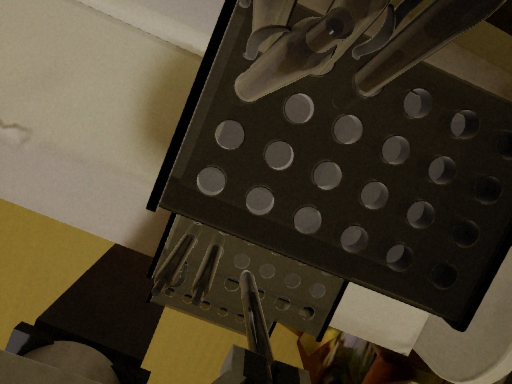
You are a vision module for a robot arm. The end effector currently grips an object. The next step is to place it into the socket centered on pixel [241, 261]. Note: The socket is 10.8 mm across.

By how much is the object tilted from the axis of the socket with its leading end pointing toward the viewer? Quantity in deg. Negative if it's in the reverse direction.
-2.6
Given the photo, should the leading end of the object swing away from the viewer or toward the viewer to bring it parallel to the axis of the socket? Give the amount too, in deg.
2.6 degrees toward
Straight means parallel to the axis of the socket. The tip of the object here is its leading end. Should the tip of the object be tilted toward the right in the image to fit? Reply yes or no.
yes
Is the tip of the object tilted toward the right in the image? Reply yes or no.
no
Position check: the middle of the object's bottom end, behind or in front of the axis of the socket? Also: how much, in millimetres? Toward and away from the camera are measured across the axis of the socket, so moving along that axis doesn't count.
7.8 mm behind
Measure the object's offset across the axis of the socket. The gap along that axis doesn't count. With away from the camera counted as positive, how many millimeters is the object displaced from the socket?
7.8 mm
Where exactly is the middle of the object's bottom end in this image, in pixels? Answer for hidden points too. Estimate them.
[245, 271]
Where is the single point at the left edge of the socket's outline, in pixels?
[234, 262]
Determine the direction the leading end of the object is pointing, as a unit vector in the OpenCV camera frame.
[-0.08, -0.11, 0.99]
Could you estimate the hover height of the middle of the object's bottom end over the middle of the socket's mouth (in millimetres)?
0.9
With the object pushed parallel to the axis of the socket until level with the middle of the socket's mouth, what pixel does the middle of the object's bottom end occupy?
[245, 271]
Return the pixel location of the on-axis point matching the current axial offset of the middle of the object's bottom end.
[241, 262]
